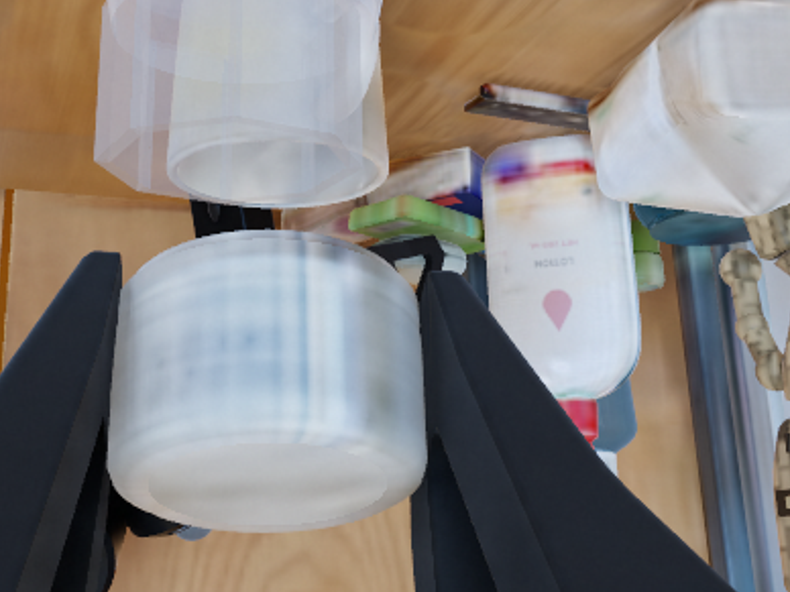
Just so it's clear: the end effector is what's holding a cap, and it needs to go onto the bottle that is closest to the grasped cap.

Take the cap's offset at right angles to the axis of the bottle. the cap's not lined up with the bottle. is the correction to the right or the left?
to the left
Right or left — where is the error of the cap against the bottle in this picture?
Right
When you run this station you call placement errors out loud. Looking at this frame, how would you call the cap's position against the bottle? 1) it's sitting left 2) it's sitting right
2
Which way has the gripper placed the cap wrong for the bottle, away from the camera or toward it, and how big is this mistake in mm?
Away from the camera, 13.7 mm.
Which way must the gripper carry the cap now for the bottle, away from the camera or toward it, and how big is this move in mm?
Toward the camera, 13.7 mm.
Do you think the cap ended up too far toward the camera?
No
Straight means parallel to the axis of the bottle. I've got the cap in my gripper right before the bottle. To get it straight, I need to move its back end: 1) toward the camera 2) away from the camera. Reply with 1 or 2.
2
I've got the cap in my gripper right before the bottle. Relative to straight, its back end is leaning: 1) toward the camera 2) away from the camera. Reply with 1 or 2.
1
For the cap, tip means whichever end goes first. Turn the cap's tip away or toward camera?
toward
